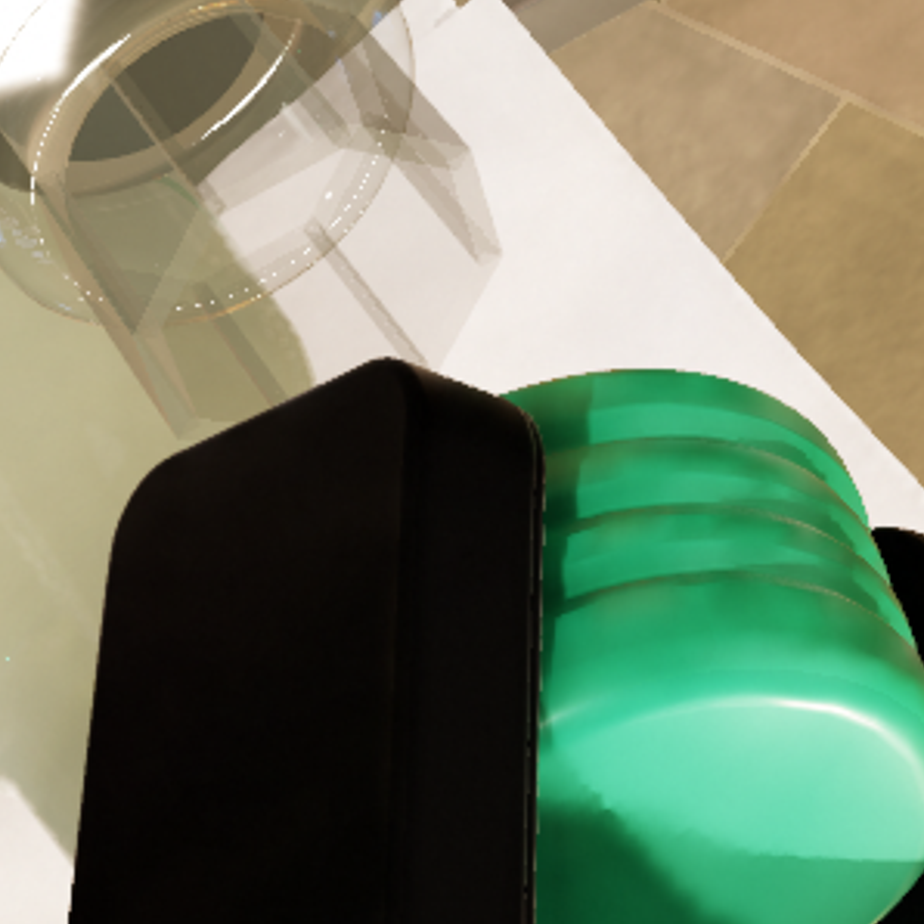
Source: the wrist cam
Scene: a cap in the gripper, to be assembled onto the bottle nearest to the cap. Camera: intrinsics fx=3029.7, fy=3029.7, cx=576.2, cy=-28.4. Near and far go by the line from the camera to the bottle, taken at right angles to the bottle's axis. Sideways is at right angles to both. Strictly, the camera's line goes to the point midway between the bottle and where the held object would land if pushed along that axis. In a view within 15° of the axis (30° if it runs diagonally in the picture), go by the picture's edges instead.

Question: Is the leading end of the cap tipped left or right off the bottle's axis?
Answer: right

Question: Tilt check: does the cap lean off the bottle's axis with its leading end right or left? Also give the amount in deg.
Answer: 16 degrees right

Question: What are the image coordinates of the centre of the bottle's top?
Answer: (324, 294)

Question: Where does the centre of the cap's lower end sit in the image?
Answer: (572, 560)

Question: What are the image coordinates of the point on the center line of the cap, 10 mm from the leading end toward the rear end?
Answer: (627, 740)

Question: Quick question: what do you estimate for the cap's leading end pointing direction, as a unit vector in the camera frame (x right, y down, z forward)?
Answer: [-0.23, -0.62, 0.75]

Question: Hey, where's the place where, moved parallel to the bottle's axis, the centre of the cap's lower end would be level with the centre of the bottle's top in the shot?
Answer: (347, 270)
